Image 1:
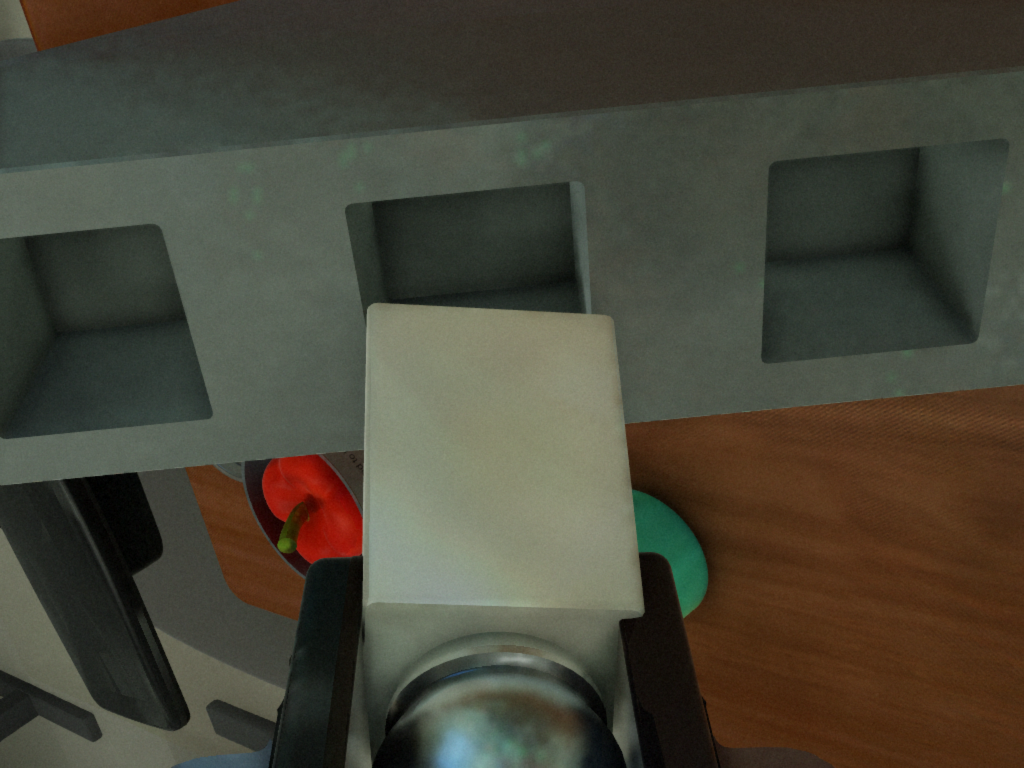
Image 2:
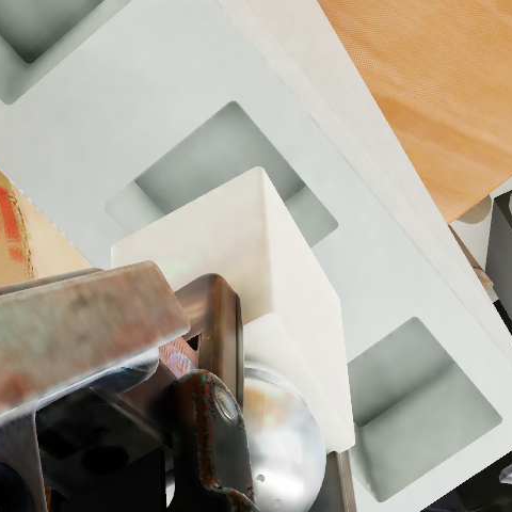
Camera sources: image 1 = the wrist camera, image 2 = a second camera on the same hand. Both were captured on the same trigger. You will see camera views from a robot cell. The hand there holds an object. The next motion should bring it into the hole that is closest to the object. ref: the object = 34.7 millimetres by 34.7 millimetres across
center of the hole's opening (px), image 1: (476, 297)
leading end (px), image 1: (483, 408)
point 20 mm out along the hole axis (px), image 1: (479, 359)
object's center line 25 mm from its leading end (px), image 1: (487, 516)
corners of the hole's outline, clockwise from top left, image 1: (343, 204), (584, 180), (595, 380), (379, 402)
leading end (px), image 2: (226, 273)
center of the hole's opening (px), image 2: (221, 216)
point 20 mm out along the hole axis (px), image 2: (224, 249)
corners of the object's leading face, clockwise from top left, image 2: (109, 245), (260, 162), (341, 300), (196, 374)
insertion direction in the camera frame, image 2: [-0.03, -0.43, 0.90]
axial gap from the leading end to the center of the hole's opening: 33 mm
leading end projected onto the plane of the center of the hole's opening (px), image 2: (221, 214)
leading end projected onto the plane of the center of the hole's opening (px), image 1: (477, 298)
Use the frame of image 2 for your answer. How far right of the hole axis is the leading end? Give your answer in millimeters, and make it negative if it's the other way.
0
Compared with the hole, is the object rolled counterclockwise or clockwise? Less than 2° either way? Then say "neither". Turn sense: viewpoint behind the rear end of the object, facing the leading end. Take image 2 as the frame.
clockwise
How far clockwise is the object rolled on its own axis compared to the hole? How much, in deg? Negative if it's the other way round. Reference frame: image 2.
10
